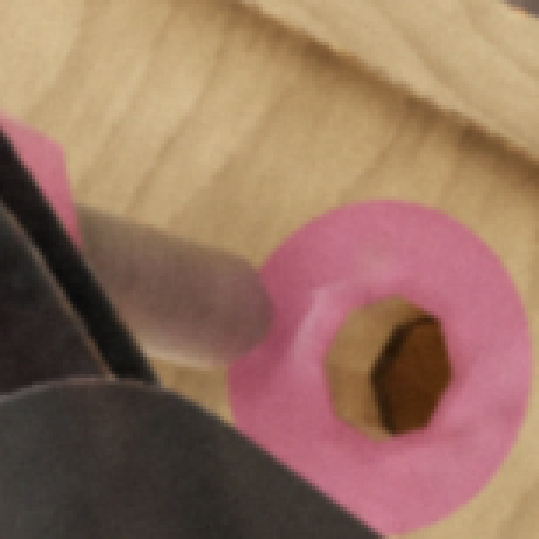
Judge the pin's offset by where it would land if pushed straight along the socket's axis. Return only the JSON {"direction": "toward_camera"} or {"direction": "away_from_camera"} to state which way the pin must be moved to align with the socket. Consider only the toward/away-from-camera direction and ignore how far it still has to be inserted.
{"direction": "toward_camera"}
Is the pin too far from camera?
Yes
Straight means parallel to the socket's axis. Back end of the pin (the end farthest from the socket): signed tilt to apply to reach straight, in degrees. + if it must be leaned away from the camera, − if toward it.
-4°
